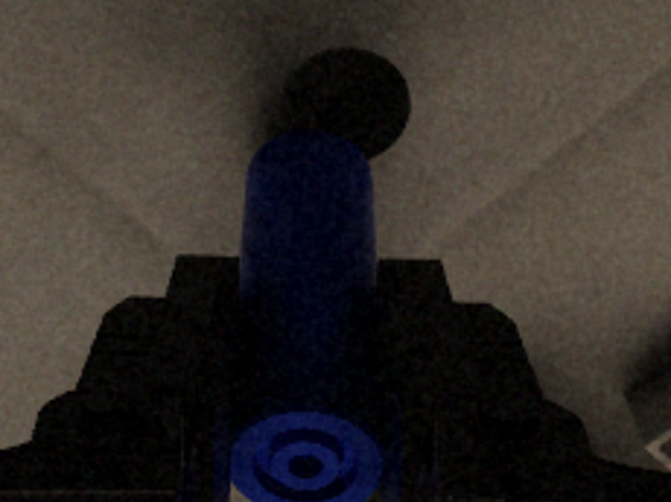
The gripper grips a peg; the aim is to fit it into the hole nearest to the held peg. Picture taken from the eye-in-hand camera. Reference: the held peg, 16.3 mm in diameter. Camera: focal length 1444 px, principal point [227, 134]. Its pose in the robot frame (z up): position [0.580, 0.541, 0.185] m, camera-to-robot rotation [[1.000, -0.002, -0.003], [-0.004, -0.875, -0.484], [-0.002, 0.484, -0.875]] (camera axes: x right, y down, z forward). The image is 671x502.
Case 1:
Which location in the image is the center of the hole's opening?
[344, 107]
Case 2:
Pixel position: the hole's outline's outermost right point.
[410, 99]
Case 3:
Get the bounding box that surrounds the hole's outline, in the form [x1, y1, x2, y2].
[279, 48, 409, 164]
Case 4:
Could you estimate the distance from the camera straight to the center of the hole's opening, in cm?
18.7 cm
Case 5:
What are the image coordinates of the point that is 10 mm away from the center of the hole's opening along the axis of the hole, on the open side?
[350, 145]
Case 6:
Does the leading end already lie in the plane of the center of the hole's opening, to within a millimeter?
no
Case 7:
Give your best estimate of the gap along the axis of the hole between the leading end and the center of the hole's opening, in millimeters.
5.2
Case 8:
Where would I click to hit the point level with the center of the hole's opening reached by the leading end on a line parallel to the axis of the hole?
[307, 159]
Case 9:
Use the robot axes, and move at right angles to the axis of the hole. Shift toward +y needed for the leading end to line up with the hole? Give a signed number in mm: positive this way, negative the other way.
7.7
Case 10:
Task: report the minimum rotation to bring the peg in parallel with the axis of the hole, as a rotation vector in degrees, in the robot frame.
[-5, 3, 0]
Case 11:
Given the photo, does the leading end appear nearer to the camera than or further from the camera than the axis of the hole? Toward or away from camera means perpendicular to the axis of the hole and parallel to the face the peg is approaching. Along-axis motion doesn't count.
further
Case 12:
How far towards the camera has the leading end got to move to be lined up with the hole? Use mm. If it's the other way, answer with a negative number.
7.1
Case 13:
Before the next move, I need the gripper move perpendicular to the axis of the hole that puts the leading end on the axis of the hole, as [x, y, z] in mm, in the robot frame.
[4.6, 7.7, 0.0]
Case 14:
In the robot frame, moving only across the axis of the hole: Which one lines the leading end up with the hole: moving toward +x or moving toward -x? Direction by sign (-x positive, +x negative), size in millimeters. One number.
-4.6
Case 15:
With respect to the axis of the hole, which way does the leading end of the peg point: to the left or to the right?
right
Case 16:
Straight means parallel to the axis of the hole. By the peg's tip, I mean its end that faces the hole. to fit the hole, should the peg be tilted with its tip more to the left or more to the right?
left
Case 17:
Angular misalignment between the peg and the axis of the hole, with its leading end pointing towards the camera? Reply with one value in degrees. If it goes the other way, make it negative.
5
